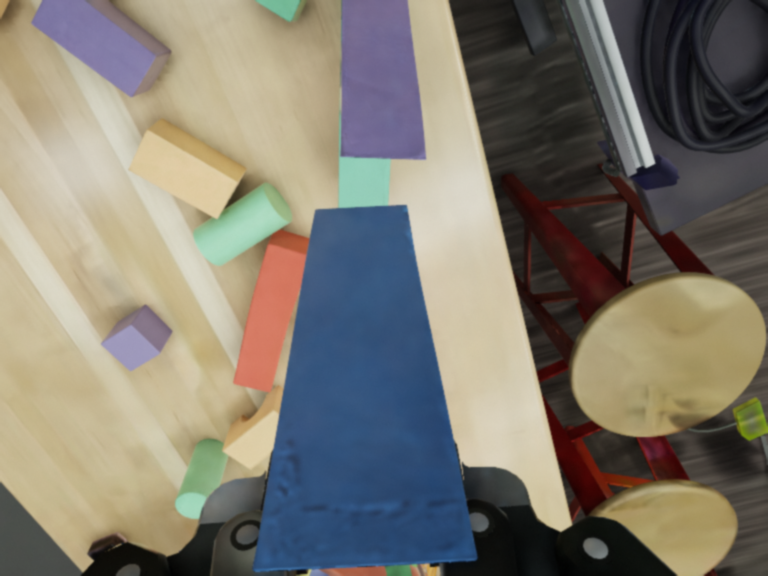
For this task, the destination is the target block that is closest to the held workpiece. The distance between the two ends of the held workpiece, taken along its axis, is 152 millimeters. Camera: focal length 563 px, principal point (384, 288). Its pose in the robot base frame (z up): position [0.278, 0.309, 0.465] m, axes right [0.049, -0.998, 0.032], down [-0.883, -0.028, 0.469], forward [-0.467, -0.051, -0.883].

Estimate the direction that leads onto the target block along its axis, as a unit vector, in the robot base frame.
[0.00, 0.00, -1.00]
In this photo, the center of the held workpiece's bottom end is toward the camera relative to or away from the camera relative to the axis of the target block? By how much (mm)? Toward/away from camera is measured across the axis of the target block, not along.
Away, 8.1 mm
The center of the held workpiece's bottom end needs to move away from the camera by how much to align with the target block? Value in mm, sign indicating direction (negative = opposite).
-8.1
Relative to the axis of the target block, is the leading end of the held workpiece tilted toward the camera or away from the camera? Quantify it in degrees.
Toward, 1°
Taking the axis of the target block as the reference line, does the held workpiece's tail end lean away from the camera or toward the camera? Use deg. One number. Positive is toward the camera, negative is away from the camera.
-1
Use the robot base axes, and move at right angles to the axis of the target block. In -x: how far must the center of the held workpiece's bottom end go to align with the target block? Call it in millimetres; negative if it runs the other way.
-8.1
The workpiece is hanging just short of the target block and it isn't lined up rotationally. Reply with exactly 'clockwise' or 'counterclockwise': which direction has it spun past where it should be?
counterclockwise
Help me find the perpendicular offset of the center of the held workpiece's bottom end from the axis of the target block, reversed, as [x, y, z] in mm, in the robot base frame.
[8.1, 0.0, 0.0]
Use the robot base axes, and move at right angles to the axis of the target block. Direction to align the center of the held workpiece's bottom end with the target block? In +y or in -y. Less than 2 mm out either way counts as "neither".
neither
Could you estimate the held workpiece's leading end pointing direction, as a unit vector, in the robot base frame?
[0.02, 0.00, -1.00]
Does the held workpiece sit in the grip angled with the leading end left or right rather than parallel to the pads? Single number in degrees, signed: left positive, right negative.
0
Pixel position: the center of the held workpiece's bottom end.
(365, 288)
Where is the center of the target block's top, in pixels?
(364, 158)
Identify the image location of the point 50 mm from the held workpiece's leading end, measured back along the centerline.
(365, 358)
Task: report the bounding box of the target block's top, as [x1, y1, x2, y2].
[337, 93, 394, 216]
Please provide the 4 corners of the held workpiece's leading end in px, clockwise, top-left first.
(315, 206), (407, 203), (408, 359), (328, 362)
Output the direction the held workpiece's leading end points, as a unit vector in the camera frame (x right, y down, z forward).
[-0.03, -0.48, 0.87]
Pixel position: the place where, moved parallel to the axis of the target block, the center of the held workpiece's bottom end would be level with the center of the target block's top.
(364, 169)
